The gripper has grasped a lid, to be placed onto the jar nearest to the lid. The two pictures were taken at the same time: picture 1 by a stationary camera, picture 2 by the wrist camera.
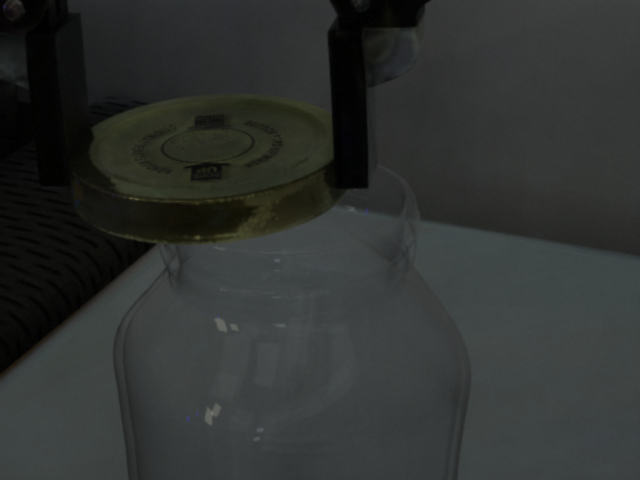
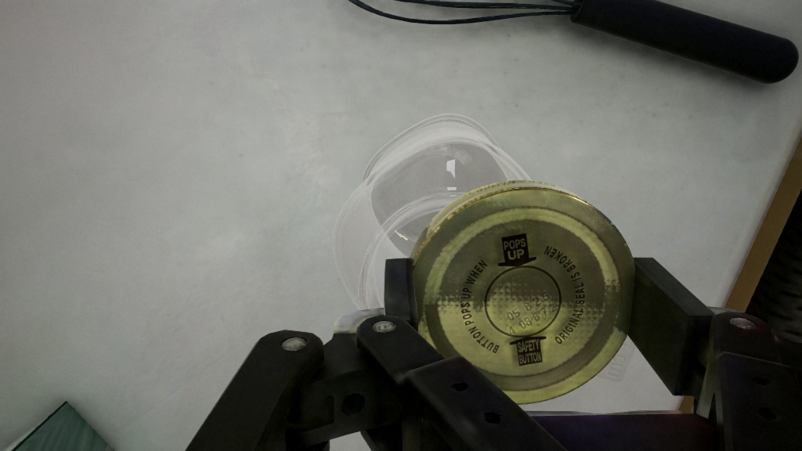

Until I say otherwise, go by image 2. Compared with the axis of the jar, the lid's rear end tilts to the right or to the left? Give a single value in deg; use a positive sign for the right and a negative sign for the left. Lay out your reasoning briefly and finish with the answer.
Leading end at (514, 288)
10 mm back along its center line: (521, 301)
If it were straight, that would be at (519, 301)
The difference has a component of 2.0 px to the right
At about 3.61 px/mm, that's 2.0 / 3.61 = 0.6 mm
Its rear end leans asin(0.6 / 10) = 3° that way, so its leading end points to the left
Final answer: 3
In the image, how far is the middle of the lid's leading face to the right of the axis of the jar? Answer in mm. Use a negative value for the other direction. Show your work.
Leading end at (514, 288), jar at (456, 297)
Gap along the axis ≈ 3.7 mm
Pushed straight on, it lands at (512, 284)
Its miss has a component of 57.4 px to the right
Scale that way ≈ 3.29 px/mm
Offset = 57.4 / 3.29 = 17.4 mm
Final answer: 17.4
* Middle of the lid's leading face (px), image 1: (212, 185)
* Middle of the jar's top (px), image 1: (287, 195)
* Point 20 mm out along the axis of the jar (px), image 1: (286, 116)
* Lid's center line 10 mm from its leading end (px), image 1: (209, 145)
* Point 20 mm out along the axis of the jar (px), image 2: (460, 325)
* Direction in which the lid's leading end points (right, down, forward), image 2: [-0.02, -0.26, 0.97]
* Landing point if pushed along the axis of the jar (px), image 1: (213, 199)
